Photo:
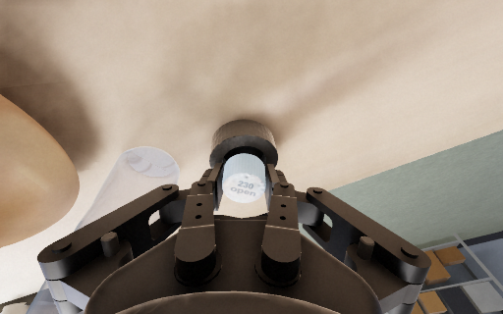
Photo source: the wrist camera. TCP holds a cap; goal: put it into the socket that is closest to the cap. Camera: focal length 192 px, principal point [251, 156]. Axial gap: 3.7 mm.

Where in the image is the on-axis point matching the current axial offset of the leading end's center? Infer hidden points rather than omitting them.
[244, 166]
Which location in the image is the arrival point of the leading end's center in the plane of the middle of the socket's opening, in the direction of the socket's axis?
[244, 166]
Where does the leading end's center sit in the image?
[244, 169]
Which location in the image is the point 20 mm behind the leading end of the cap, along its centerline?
[243, 186]
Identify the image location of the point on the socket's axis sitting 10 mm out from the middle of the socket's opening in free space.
[245, 171]
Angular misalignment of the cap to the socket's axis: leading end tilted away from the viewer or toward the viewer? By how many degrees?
away, 8°
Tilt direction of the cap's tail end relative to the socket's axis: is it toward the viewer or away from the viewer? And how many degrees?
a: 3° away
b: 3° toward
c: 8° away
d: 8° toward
d
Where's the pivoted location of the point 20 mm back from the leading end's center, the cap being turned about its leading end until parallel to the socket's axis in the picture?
[246, 188]
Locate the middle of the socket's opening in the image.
[244, 162]
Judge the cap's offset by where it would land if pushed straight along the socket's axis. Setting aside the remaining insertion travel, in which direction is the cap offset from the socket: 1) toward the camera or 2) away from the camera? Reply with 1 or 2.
2
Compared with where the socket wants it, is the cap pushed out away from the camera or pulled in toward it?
Pushed out
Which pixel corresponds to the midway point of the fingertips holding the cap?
[244, 177]
